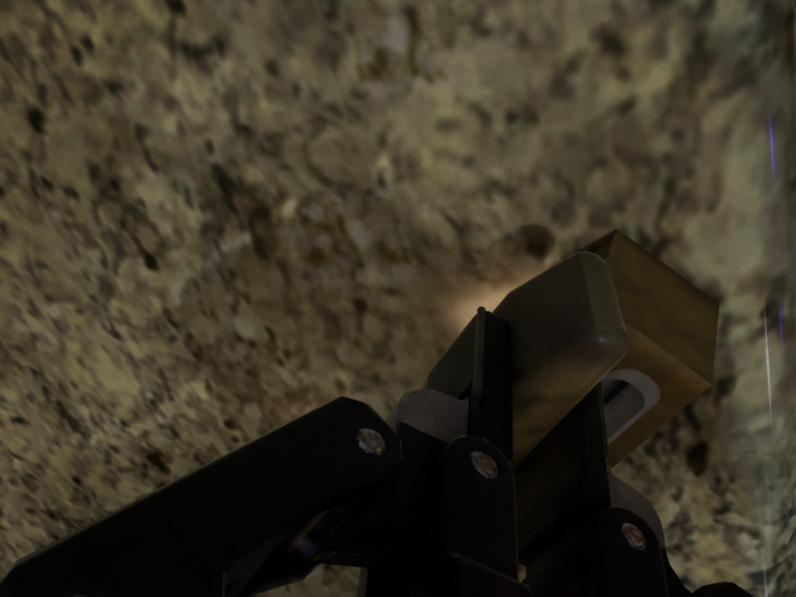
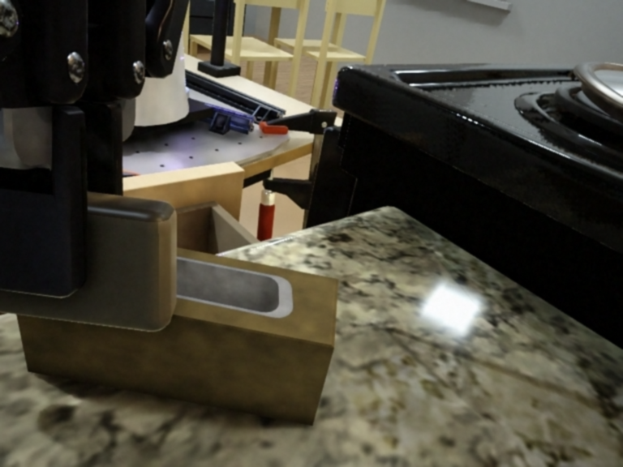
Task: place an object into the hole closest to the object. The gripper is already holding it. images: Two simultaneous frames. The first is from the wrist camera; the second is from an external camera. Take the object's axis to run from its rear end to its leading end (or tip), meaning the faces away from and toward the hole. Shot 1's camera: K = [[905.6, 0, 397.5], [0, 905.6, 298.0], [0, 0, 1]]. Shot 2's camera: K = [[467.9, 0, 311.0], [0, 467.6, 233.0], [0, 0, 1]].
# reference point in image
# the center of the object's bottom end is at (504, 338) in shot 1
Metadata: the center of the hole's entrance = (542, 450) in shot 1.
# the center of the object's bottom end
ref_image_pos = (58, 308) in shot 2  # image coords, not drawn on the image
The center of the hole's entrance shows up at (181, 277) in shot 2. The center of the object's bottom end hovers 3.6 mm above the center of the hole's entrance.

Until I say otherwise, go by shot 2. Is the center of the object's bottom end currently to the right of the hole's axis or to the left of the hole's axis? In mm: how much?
Left, 29.3 mm
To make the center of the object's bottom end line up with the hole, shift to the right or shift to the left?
Right
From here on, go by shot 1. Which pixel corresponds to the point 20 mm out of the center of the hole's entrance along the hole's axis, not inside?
(522, 512)
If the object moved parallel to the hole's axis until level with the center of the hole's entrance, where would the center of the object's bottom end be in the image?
(508, 329)
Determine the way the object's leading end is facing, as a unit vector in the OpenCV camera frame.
[0.08, -0.57, 0.82]
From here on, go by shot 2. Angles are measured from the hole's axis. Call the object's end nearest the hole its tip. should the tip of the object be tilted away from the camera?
yes
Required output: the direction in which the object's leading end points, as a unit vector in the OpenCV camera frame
[-0.10, 0.95, 0.29]
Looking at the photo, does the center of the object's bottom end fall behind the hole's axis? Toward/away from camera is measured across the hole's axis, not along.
No
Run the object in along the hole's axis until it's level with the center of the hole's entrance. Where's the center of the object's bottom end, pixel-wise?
(59, 320)
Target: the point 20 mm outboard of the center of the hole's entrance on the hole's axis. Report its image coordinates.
(184, 215)
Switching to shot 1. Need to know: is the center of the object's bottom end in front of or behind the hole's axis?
In front
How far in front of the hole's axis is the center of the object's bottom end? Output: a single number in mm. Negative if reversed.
27.9
